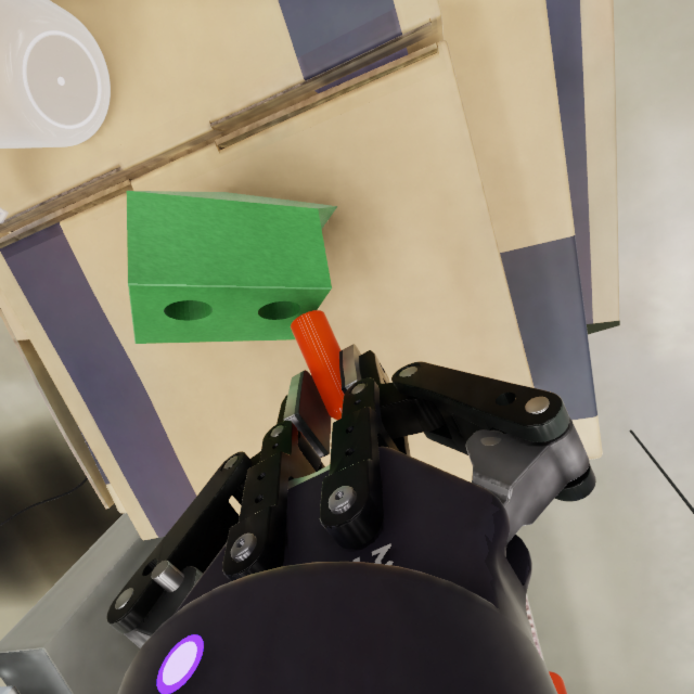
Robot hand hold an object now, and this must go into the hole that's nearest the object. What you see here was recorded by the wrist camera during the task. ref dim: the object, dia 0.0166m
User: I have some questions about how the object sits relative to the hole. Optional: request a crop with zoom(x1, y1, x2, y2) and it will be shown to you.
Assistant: zoom(190, 260, 390, 460)
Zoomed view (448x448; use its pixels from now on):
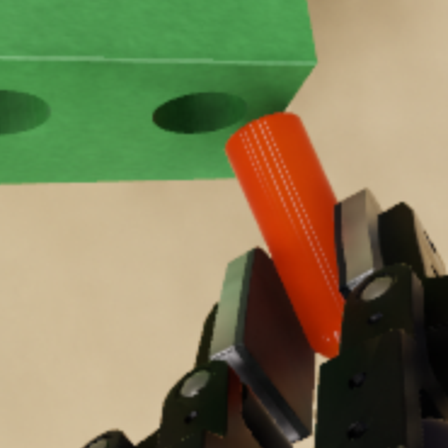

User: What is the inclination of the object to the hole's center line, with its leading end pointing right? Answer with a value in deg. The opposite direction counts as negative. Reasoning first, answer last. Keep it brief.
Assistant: Leading end at (262,133)
30 mm back along its center line: (321,266)
If it were straight, that would be at (284,277)
The difference has a component of 38.1 px right
At about 5.21 px/mm, that's 38.1 / 5.21 = 7.3 mm
Its rear end leans asin(7.3 / 30) = 14° that way, so its leading end points left
Answer: -14

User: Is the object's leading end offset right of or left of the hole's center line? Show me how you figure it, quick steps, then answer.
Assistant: Leading end at (262,133), hole at (200,113)
Gap along the axis ≈ 6.1 mm
Pushed straight in, it lands at (258,106)
Its miss has a component of 58.0 px right
Scale that way ≈ 4.97 px/mm
Offset = 58.0 / 4.97 = 11.7 mm
Answer: Right

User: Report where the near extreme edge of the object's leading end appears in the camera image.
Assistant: (261,116)

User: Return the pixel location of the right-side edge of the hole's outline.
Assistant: (248,107)

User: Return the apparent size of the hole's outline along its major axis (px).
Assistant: 96 px

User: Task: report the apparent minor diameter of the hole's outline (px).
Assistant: 40 px

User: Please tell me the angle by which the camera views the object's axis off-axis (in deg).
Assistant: 67°

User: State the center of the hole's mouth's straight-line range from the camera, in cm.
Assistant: 20.9 cm

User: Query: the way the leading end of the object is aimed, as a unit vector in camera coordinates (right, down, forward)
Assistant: [-0.40, -0.86, 0.31]

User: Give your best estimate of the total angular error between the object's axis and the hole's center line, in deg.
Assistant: 14°
